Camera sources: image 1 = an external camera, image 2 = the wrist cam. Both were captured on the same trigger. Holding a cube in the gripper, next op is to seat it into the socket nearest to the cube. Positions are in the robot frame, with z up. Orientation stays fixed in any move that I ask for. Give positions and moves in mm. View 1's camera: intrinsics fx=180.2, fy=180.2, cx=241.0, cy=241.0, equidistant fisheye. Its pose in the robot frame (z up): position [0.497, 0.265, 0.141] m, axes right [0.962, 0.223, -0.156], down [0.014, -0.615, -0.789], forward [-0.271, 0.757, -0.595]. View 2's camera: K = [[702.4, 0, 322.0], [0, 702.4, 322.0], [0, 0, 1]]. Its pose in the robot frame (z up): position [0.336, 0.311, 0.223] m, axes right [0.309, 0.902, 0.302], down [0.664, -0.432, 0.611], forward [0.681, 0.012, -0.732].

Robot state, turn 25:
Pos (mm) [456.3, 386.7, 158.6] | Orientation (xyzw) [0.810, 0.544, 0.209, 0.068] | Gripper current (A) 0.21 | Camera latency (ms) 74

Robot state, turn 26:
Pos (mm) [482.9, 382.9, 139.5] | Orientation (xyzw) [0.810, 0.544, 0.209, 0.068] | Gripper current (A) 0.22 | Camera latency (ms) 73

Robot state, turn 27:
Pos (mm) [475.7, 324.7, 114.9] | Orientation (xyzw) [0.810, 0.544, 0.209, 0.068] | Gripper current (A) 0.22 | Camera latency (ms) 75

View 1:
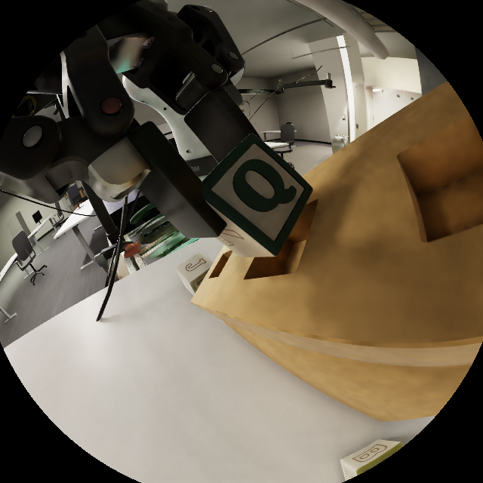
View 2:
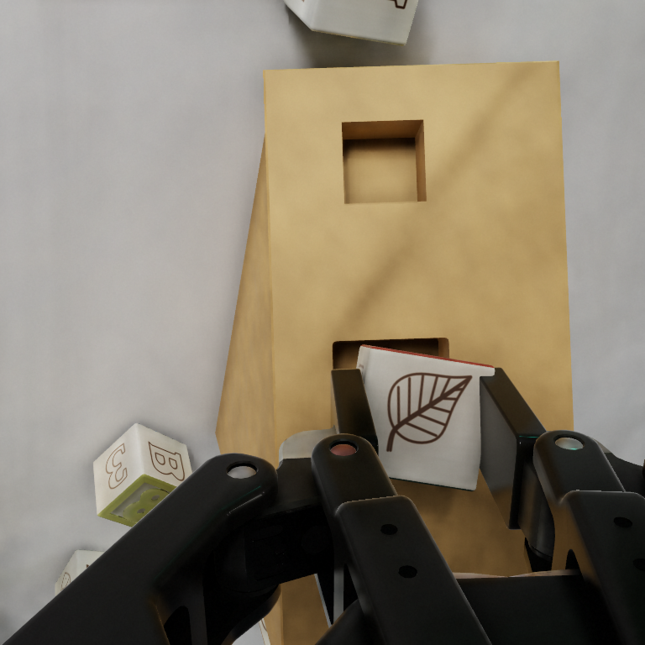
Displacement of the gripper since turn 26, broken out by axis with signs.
[-7.2, -58.2, -24.6]
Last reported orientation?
[0.810, 0.544, 0.209, 0.068]
